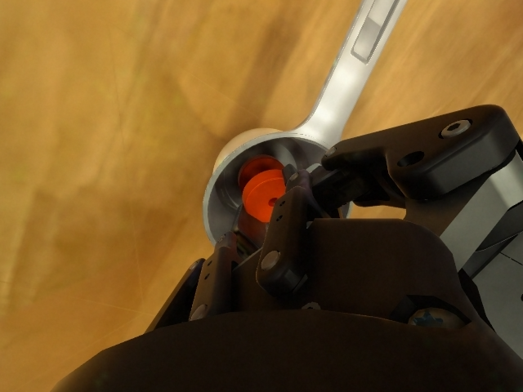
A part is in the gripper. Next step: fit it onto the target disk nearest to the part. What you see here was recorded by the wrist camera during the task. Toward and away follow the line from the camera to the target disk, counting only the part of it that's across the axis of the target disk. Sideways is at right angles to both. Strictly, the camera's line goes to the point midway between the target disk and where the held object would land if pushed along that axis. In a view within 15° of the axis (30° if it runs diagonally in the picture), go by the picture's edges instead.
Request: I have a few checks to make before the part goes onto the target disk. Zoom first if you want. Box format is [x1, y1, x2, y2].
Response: [220, 130, 330, 240]
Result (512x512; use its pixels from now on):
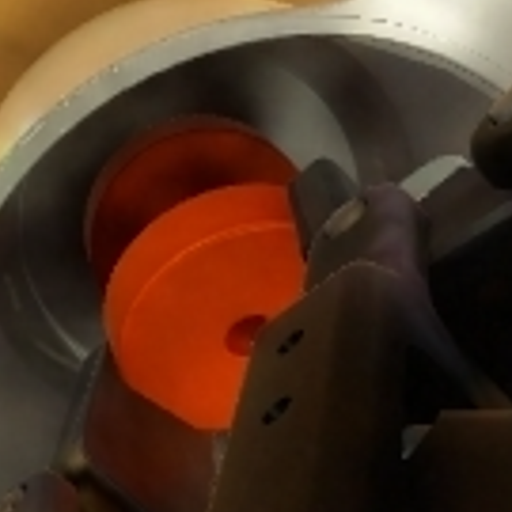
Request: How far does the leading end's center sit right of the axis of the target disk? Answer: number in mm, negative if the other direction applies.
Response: -0.7
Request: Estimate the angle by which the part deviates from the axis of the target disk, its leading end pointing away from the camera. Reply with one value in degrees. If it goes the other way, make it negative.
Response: -15.9
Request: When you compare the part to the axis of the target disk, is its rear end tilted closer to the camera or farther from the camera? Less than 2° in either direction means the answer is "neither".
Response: Farther
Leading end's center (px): (229, 290)
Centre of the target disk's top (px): (207, 244)
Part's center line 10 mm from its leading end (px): (251, 335)
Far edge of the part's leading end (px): (274, 365)
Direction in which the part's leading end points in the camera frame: [-0.28, -0.62, 0.73]
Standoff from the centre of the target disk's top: 18.2 mm
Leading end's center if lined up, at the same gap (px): (233, 289)
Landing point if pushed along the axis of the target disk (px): (202, 245)
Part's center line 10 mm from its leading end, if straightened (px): (245, 319)
